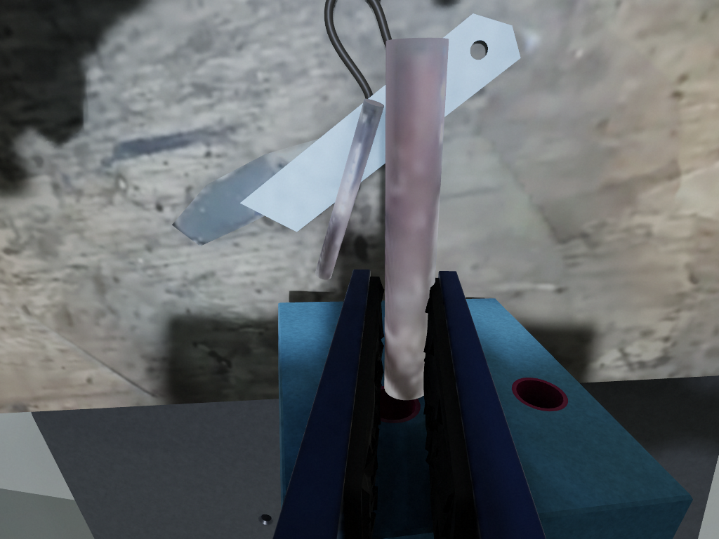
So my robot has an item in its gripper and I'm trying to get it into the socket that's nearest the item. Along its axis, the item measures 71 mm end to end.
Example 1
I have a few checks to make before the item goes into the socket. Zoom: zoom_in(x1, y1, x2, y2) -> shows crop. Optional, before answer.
zoom_in(260, 230, 490, 460)
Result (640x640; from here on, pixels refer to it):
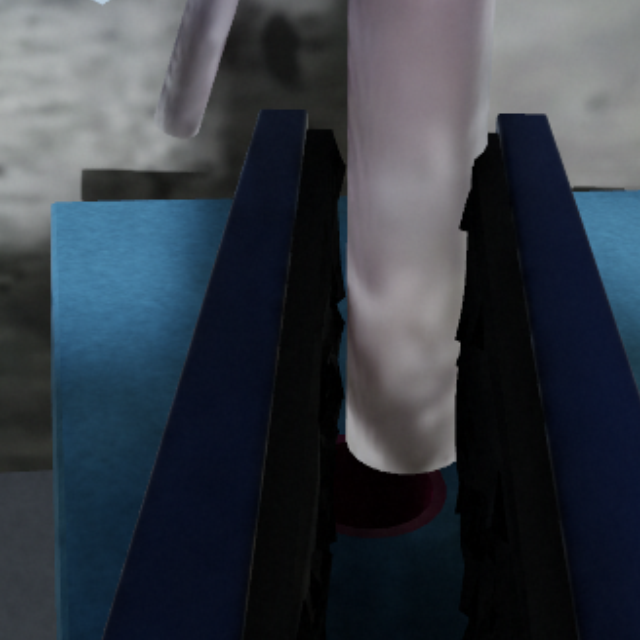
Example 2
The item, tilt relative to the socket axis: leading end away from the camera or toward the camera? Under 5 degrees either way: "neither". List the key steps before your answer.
If it were straight, the item would be seen about 53° from end-on
It's seen about 51° from end-on
Its rear end leans 53 - 51 = 2° toward the camera, so its leading end points away from the camera
Answer: neither
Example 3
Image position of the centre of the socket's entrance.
(365, 484)
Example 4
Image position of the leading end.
(408, 436)
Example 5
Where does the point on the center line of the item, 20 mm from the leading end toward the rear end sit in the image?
(414, 224)
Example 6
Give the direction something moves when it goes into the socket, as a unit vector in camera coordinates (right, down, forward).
[-0.07, 0.92, 0.39]
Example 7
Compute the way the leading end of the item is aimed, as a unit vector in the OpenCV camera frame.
[0.02, 0.91, 0.40]
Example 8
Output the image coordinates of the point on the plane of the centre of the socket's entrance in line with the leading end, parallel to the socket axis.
(401, 488)
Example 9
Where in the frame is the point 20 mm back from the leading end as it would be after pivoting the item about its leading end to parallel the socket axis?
(438, 223)
